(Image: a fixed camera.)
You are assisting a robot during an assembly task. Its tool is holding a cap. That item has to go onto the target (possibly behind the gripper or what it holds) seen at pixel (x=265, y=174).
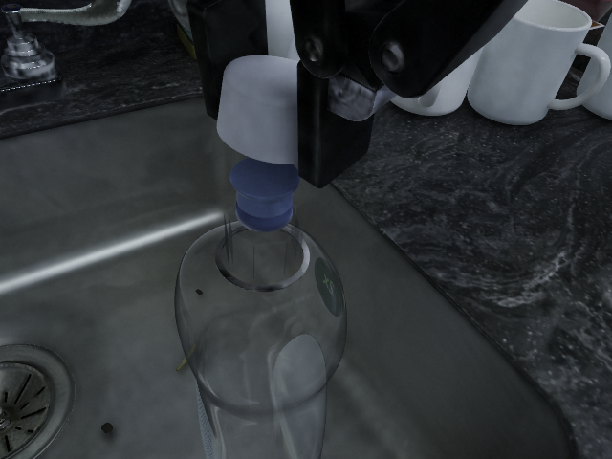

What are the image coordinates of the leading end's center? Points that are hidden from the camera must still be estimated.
[271, 134]

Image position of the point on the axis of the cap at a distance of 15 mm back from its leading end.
[280, 86]

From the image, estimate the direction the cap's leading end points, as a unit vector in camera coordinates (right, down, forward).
[-0.21, 0.76, 0.61]

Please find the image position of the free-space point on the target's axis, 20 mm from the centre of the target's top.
[267, 114]

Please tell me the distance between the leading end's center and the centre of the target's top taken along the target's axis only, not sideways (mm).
9 mm

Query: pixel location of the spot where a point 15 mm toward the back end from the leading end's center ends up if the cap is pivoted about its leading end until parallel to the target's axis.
[273, 87]

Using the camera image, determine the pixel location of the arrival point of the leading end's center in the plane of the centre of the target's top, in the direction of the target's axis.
[270, 159]

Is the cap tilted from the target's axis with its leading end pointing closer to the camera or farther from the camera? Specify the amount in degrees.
Closer, 4°

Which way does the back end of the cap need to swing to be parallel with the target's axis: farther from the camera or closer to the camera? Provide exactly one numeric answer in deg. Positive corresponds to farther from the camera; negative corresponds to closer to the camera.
-4

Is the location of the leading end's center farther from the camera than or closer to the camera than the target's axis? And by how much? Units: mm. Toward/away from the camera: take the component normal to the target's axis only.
Farther, 8 mm

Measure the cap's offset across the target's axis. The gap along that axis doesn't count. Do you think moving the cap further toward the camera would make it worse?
No
